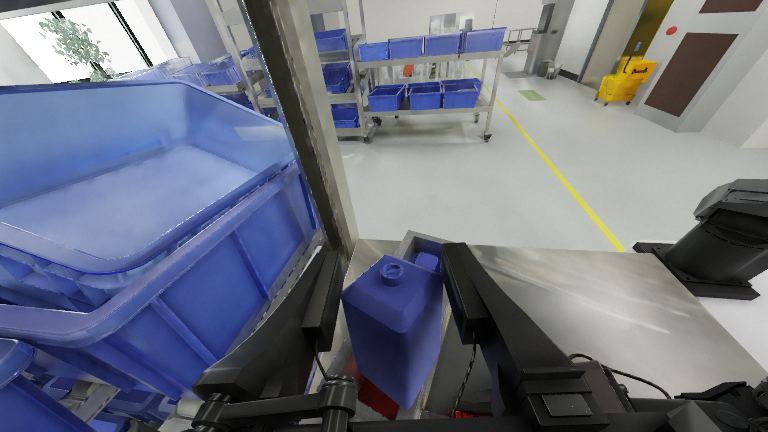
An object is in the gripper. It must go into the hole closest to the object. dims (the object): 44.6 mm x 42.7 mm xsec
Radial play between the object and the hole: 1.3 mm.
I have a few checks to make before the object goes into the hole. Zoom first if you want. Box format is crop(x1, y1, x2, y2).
crop(260, 182, 510, 432)
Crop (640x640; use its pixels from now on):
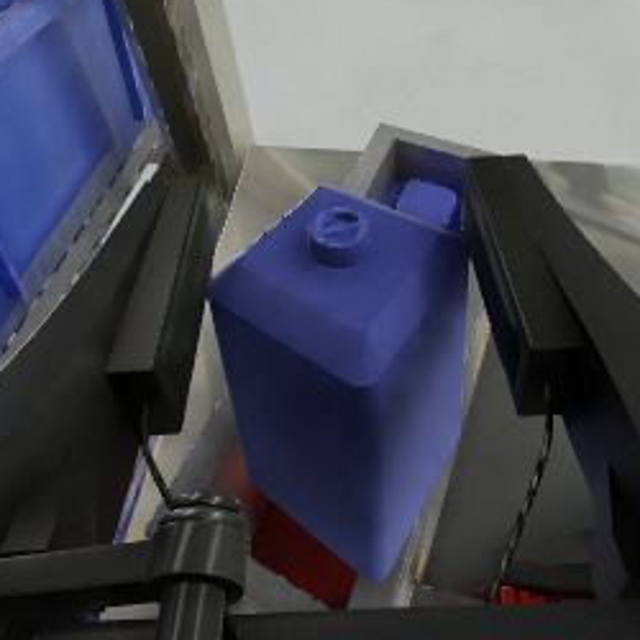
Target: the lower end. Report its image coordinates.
(355, 452)
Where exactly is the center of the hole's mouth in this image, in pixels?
(305, 468)
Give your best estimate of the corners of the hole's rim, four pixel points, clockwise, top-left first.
(277, 358), (410, 421), (343, 617), (190, 518)
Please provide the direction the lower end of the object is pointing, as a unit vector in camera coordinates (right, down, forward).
[0.08, 0.89, 0.45]
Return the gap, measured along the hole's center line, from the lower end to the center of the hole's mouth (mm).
9.6 mm
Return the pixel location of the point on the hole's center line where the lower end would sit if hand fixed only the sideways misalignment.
(302, 455)
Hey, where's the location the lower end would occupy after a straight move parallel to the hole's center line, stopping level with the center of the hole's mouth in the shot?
(357, 464)
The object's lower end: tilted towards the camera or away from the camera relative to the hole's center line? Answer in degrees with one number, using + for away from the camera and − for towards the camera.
-13
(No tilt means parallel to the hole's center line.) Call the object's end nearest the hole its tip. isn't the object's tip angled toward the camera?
yes
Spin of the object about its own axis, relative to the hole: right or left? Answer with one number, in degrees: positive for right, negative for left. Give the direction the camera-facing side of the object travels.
-10
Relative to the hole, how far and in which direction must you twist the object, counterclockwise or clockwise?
Twist it 10° counterclockwise.
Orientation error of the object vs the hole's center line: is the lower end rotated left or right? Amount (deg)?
Left, 3 degrees
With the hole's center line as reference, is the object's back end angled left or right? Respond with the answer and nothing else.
Right
